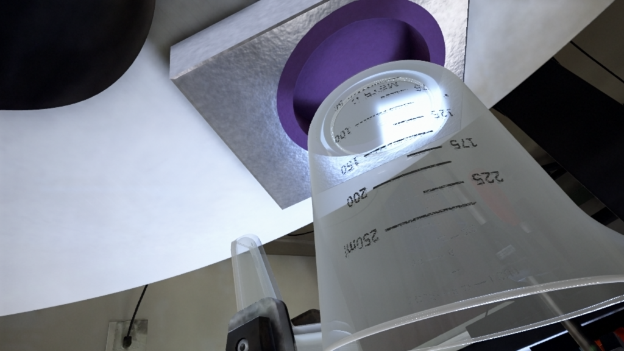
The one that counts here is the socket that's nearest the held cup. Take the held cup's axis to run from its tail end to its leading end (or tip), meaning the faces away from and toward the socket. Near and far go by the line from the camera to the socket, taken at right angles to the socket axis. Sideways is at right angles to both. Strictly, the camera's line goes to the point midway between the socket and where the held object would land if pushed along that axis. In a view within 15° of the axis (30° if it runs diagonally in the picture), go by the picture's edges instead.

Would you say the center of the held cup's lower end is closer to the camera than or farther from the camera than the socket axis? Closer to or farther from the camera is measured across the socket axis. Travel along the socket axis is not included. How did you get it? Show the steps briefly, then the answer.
Leading end at (381, 121), socket at (362, 92)
Gap along the axis ≈ 28.5 mm
Pushed straight in, it lands at (357, 86)
Its miss has a component of 8.3 px closer to the camera
Scale that way ≈ 1.5 px/mm
Offset = 8.3 / 1.5 = 5.5 mm
Final answer: closer

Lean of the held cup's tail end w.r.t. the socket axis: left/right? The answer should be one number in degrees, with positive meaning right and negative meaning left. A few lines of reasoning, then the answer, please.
Leading end at (381, 121)
50 mm back along its center line: (421, 220)
If it were straight, that would be at (442, 211)
The difference has a component of 22.4 px left
At about 3.01 px/mm, that's 22.4 / 3.01 = 7.4 mm
Its tail end leans asin(7.4 / 50) = 9° that way, so its leading end points right
Final answer: -9
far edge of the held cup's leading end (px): (404, 154)
